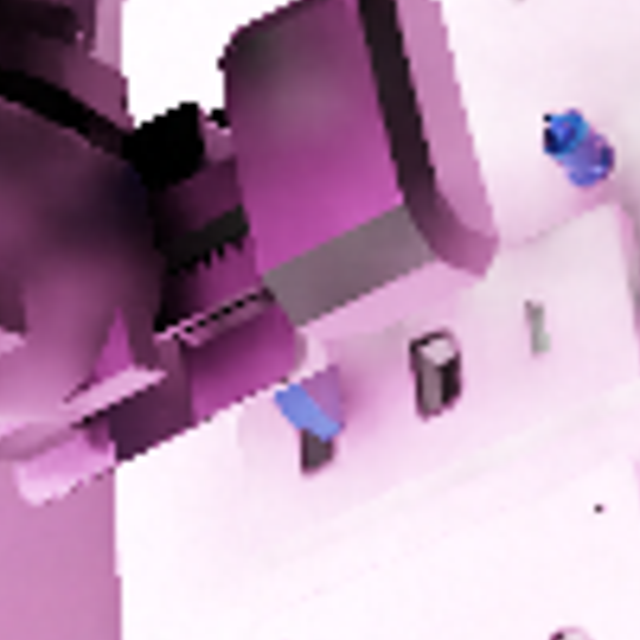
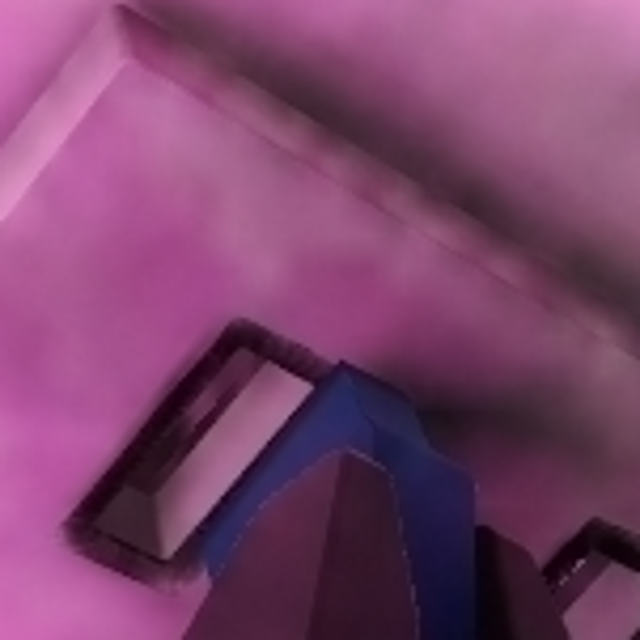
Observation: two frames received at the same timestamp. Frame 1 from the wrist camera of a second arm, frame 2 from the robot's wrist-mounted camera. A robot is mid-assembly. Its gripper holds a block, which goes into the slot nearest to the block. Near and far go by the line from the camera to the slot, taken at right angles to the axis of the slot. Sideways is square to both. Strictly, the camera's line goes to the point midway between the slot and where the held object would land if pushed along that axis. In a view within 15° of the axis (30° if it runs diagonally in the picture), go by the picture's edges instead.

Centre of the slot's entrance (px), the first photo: x=316, y=429
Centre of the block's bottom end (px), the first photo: x=332, y=403
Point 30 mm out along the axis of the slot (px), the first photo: x=241, y=374
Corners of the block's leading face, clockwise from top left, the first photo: x=319, y=376, x=339, y=366, x=345, y=431, x=325, y=441
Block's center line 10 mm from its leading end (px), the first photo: x=307, y=384
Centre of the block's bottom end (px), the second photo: x=302, y=466
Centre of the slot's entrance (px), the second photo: x=203, y=459
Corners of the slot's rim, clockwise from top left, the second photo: x=240, y=344, x=320, y=388, x=167, y=569, x=87, y=529
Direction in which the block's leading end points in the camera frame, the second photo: [-0.17, -0.42, 0.89]
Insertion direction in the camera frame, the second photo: [-0.16, -0.44, 0.88]
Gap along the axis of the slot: 1.2 mm
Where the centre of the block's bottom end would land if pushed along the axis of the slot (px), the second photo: x=300, y=457
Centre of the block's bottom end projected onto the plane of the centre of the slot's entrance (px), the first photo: x=335, y=405

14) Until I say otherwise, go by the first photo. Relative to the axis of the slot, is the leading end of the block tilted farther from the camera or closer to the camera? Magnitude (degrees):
1 degree closer

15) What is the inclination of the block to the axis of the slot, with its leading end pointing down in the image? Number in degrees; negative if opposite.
1

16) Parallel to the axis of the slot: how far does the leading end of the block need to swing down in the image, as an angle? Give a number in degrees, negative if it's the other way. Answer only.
-1

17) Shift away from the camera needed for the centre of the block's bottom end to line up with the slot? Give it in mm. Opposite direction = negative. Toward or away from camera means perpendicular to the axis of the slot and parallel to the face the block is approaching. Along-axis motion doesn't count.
1.2

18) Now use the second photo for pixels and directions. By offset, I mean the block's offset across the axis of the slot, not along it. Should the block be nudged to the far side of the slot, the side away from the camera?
No

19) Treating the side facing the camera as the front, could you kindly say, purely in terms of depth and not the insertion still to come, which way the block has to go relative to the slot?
Toward the front
